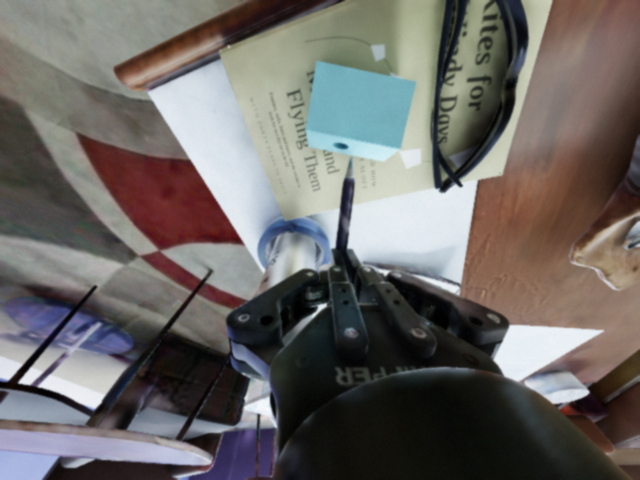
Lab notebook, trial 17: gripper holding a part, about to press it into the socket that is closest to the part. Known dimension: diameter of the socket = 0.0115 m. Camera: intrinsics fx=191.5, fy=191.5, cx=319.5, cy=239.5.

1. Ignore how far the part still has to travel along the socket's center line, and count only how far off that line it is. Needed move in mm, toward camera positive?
8.1 mm
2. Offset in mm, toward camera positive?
-8.1 mm
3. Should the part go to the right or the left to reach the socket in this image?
The left
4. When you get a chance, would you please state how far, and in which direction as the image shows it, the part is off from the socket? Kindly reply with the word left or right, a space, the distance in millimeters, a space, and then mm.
right 9.3 mm
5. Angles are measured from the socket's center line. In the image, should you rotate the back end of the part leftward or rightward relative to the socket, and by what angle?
Leftward, 6°
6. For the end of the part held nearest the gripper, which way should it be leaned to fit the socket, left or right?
left
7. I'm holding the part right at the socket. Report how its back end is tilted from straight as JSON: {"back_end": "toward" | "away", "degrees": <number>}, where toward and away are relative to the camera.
{"back_end": "away", "degrees": 14}
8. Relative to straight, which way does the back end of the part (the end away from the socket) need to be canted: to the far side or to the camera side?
Camera side
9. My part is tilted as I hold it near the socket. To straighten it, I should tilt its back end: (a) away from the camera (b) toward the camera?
b
